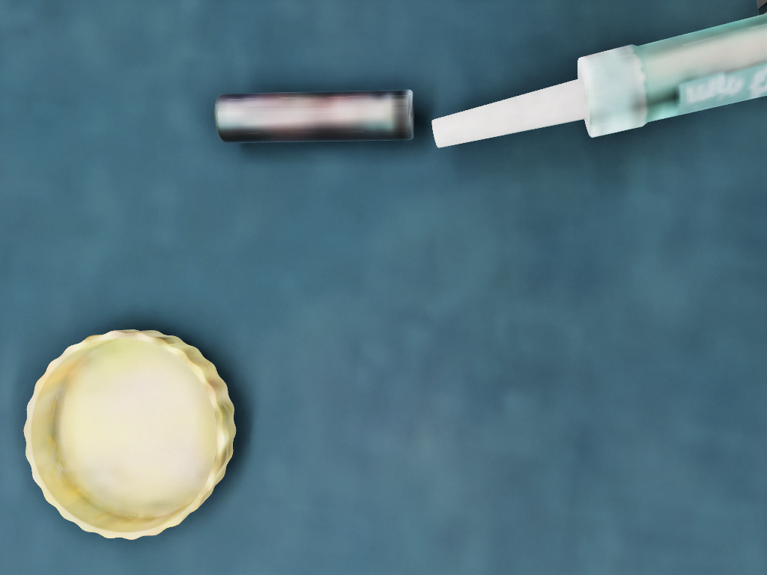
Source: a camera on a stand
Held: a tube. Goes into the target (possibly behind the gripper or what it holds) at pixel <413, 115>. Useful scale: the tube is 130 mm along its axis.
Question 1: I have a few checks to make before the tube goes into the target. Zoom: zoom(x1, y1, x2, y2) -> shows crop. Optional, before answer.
zoom(360, 60, 580, 280)
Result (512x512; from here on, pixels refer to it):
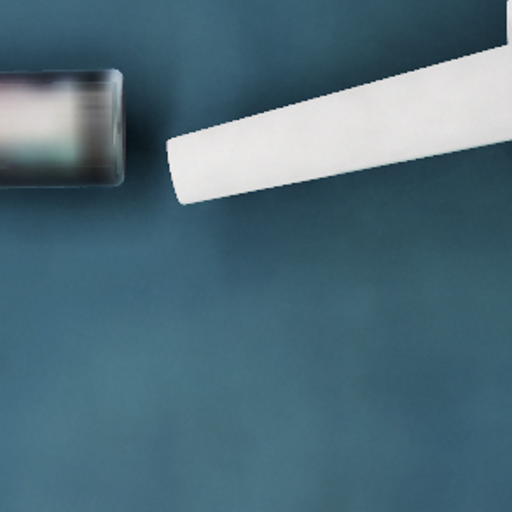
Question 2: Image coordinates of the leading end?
[174, 172]
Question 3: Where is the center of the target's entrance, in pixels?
[123, 128]
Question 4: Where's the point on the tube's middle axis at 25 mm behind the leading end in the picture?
[453, 106]
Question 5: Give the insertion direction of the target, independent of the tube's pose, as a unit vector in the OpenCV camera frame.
[-1.00, 0.00, 0.08]
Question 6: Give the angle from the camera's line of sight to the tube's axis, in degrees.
83°
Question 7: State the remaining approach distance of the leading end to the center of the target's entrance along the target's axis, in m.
0.0050 m
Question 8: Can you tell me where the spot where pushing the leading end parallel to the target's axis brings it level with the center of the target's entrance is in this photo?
[120, 173]
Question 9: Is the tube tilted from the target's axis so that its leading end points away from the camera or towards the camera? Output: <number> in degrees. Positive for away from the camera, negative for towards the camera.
7
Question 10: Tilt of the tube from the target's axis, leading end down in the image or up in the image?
down
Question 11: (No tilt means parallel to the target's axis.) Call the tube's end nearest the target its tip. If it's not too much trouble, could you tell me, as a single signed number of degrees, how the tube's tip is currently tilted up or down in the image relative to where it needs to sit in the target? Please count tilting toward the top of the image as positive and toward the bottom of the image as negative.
-12°
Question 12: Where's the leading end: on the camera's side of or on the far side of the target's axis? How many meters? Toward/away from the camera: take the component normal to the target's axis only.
Can't tell exactly from this view: probably between 0.0170 m to the camera's side and 0.0020 m to the far side. A closer look or another angle would help.
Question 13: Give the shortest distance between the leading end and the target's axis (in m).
0.0098 m
